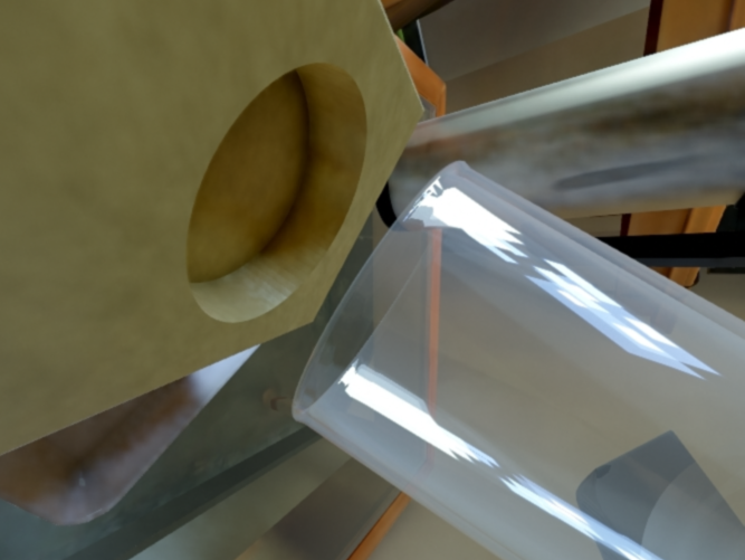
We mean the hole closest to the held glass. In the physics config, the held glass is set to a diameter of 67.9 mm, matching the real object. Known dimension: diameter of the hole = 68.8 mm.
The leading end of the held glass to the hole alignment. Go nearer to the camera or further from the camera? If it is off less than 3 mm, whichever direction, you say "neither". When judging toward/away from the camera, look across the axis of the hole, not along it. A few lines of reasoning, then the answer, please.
Leading end at (377, 301), hole at (293, 217)
Gap along the axis ≈ 31.8 mm
Pushed straight in, it lands at (280, 238)
Its miss has a component of 0.9 px nearer to the camera
Scale that way ≈ 1.83 px/mm
Offset = 0.9 / 1.83 = 0.5 mm
Final answer: neither
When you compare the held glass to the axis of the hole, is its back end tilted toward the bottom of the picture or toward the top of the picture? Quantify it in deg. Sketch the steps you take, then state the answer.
Leading end at (377, 301)
50 mm back along its center line: (587, 432)
If it were straight, that would be at (587, 435)
The difference has a component of 3.1 px toward the top of the picture
At about 5.07 px/mm, that's 3.1 / 5.07 = 0.6 mm
Its back end leans asin(0.6 / 50) = 1° that way, so its leading end points toward the bottom of the picture
Final answer: Up, 1 degree
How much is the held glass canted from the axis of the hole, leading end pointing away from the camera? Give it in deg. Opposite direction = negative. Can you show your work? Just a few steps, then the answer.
If it were straight, the held glass would be seen about 81° from end-on
It's seen about 82° from end-on
Its back end leans 82 - 81 = 1° further from the camera, so its leading end points nearer to the camera
Final answer: -1
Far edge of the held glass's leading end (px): (391, 305)
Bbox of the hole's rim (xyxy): [186, 62, 367, 322]
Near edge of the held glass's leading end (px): (343, 290)
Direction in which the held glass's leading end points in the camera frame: [-0.79, -0.54, 0.28]
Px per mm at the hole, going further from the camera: 1.8
